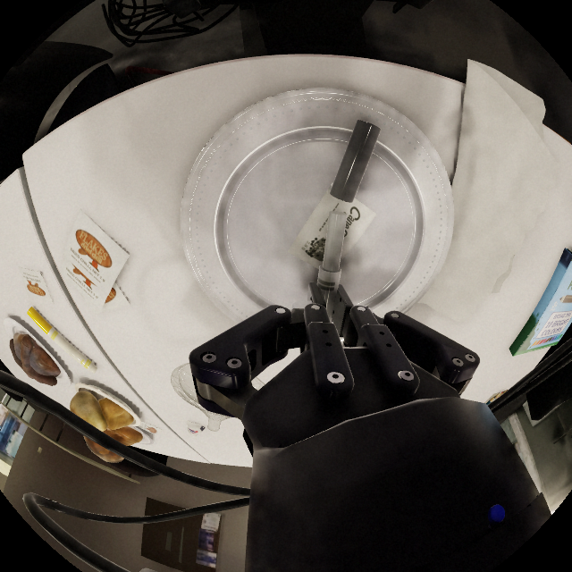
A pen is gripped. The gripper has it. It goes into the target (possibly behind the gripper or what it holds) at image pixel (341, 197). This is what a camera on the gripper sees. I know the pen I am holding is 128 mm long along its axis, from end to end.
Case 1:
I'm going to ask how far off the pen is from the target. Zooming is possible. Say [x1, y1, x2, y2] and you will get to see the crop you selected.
[260, 160, 390, 290]
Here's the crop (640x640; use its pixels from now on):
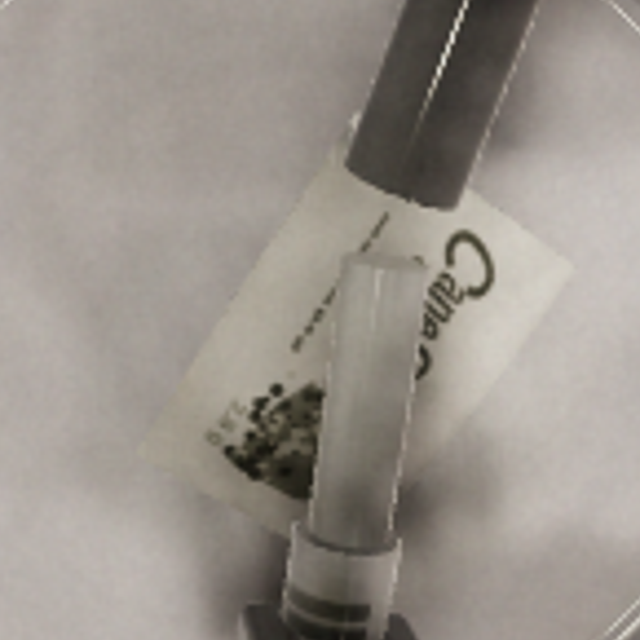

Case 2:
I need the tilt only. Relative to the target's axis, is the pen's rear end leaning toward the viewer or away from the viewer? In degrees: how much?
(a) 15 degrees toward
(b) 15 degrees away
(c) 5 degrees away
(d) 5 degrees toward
d

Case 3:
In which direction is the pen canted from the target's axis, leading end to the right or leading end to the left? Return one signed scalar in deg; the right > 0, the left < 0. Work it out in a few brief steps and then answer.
Leading end at (385, 261)
30 mm back along its center line: (353, 489)
If it were straight, that would be at (302, 466)
The difference has a component of 56.4 px to the right
At about 7.69 px/mm, that's 56.4 / 7.69 = 7.3 mm
Its rear end leans asin(7.3 / 30) = 14° that way, so its leading end points to the left
=> -14

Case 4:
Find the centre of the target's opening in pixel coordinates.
(400, 184)

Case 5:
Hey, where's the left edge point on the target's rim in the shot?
(344, 162)

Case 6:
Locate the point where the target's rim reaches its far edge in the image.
(405, 174)

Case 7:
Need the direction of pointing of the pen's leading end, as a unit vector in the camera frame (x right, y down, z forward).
[0.06, -0.88, -0.48]

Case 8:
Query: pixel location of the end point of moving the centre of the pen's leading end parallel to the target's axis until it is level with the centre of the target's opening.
(415, 187)
